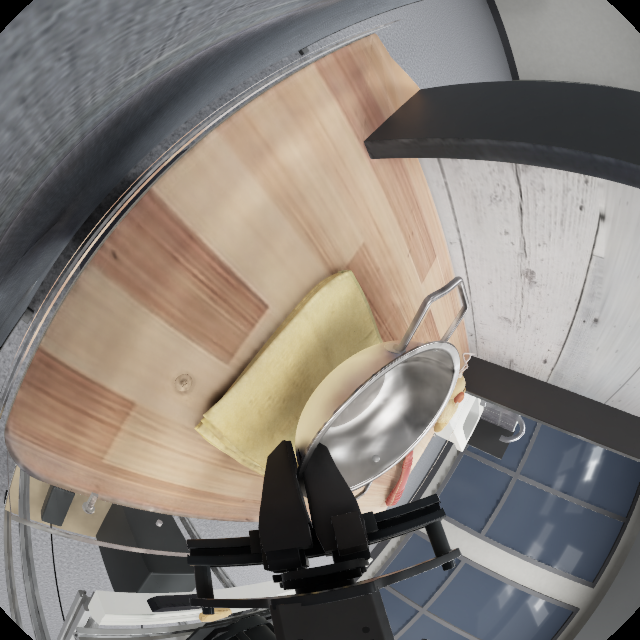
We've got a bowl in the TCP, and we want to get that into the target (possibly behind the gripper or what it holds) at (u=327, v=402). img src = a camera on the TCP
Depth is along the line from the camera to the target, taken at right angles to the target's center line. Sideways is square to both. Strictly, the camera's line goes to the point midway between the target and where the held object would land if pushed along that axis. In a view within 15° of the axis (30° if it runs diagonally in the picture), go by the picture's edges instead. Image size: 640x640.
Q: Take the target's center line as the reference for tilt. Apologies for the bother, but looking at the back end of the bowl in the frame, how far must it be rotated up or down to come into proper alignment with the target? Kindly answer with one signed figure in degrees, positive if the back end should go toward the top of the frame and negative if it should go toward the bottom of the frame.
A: +15°
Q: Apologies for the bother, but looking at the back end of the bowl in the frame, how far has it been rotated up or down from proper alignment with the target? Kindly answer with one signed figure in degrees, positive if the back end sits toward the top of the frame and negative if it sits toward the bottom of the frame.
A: -15°
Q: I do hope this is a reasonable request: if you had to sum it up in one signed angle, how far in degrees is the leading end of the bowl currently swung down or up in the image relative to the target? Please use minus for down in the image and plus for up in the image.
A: +15°
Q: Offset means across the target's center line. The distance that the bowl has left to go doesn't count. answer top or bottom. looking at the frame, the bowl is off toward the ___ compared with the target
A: top
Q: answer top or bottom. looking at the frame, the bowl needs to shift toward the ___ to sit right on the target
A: bottom
